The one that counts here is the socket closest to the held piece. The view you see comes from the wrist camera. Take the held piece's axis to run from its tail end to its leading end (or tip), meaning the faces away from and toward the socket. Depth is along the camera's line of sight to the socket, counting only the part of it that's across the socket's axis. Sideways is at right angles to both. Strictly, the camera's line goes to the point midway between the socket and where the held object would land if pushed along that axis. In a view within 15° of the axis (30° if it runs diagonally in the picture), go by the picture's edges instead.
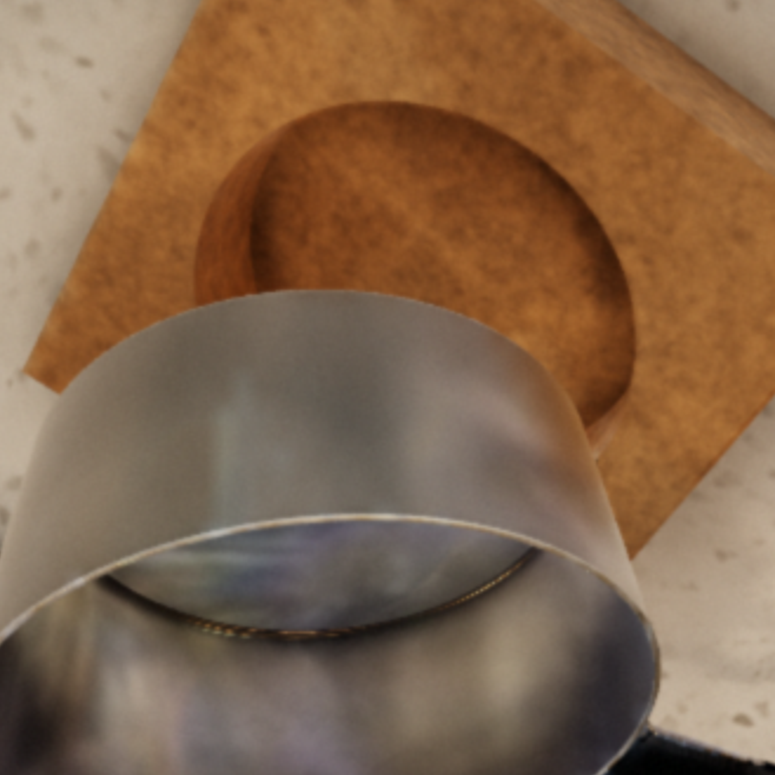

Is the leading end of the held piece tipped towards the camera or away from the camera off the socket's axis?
towards
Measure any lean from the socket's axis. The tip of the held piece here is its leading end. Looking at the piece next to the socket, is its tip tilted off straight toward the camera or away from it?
Its tip is tilted off toward the camera.
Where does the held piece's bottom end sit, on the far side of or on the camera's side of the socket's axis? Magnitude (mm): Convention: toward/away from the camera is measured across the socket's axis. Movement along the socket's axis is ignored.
camera's side, 3.2 mm
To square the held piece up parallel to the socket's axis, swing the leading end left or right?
right
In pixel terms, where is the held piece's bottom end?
(326, 482)
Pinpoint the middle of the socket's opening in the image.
(415, 328)
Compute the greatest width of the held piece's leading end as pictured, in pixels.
555 px
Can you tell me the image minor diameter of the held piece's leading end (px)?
352 px
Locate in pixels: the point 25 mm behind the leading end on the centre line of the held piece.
(332, 706)
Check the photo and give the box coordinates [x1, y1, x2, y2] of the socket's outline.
[194, 102, 634, 517]
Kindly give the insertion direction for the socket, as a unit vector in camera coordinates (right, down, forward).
[0.11, -0.46, 0.88]
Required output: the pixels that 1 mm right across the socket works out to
8.1
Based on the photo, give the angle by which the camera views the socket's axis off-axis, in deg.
31 degrees
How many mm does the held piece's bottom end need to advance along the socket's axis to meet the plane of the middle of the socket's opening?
39.2 mm
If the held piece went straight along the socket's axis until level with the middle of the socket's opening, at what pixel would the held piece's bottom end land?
(443, 321)
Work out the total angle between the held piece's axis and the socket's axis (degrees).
27 degrees
